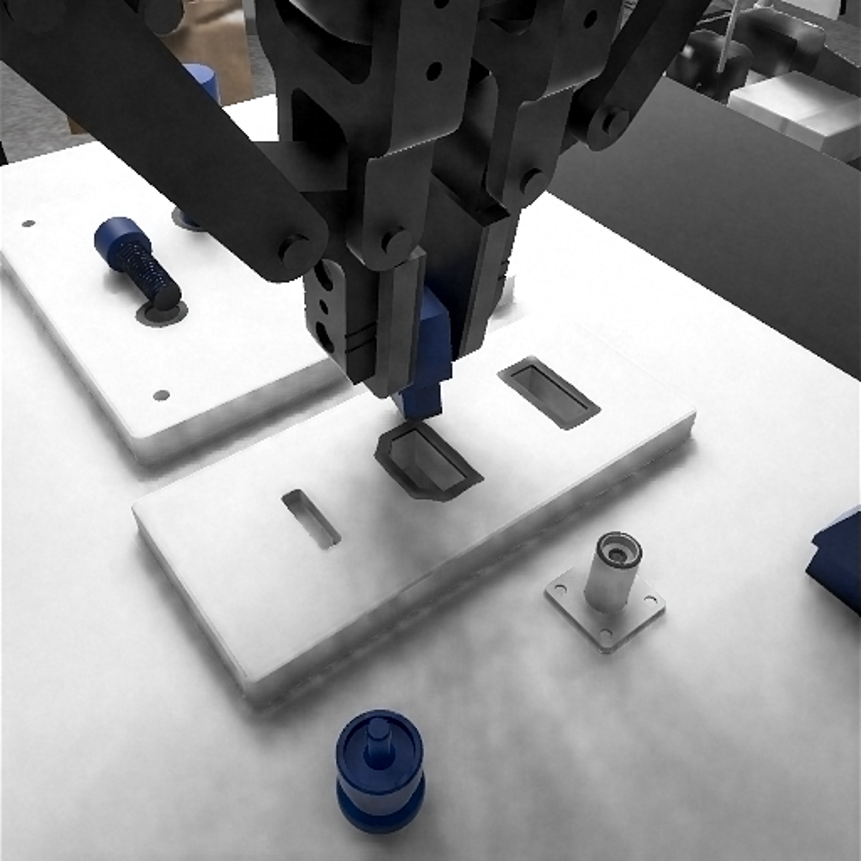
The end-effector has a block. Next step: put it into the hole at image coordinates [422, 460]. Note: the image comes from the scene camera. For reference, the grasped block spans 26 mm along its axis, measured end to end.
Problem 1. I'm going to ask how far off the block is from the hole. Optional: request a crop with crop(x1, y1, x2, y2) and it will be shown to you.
crop(320, 330, 520, 530)
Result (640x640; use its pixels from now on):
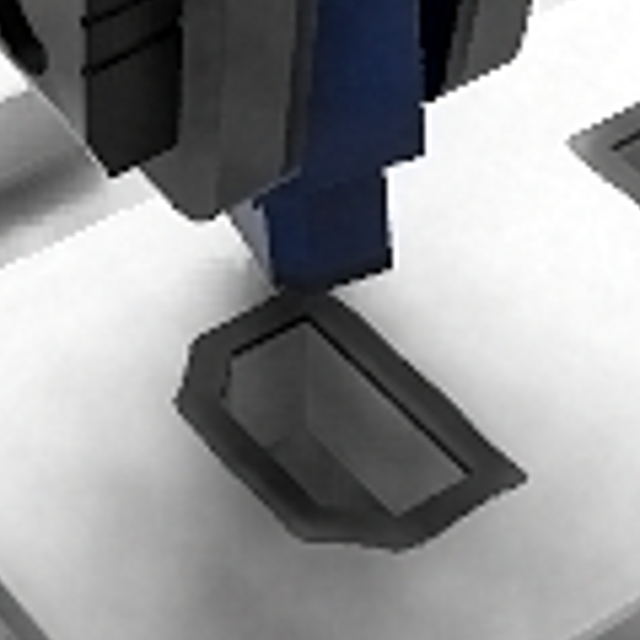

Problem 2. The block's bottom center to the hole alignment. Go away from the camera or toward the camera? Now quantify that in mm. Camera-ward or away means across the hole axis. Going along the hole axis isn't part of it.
13.5 mm toward

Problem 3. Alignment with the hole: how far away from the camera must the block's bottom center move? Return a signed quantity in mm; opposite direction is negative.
-13.5

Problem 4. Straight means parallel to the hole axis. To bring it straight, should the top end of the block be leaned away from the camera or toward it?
Lean it 4 degrees toward the camera.

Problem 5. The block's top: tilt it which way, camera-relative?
Toward the camera.

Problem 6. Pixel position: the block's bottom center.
[293, 219]

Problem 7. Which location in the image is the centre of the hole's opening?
[328, 419]

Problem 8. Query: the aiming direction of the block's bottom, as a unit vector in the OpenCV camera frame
[0.07, 0.76, 0.65]

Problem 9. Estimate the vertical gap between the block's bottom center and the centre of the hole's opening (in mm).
5.7

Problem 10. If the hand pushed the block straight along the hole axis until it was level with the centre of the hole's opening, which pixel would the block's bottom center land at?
[292, 279]
